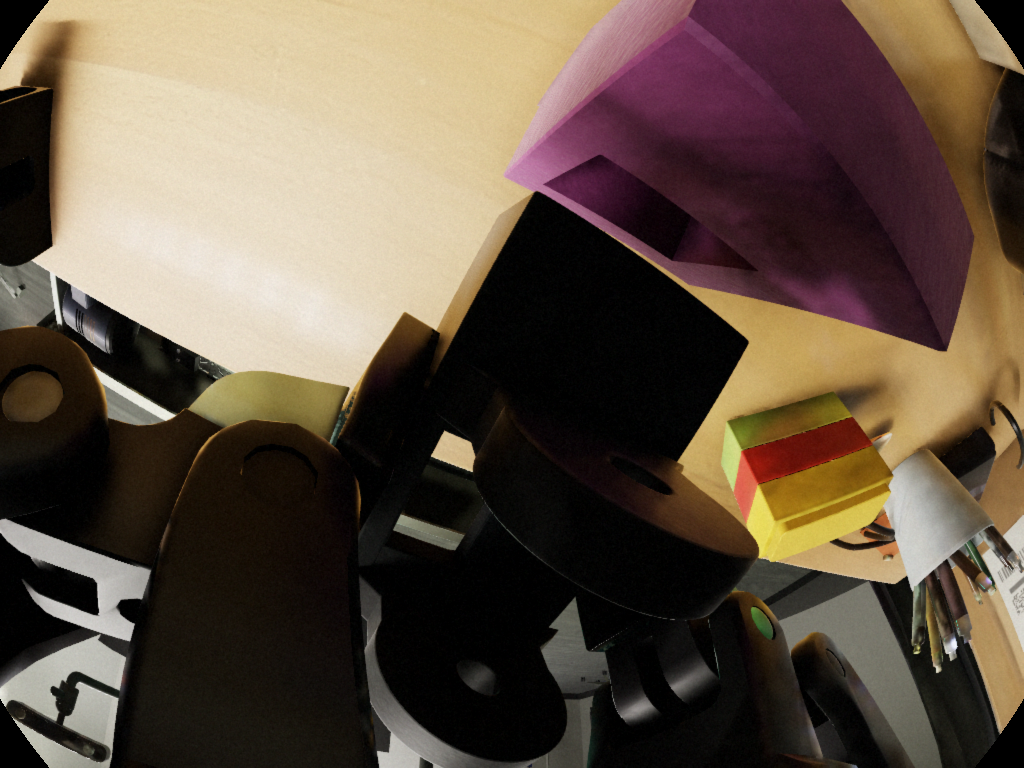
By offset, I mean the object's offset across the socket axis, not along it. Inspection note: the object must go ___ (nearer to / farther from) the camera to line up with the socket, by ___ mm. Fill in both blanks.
Farther from, 17.2 mm
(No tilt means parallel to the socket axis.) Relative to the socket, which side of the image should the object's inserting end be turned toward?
Left
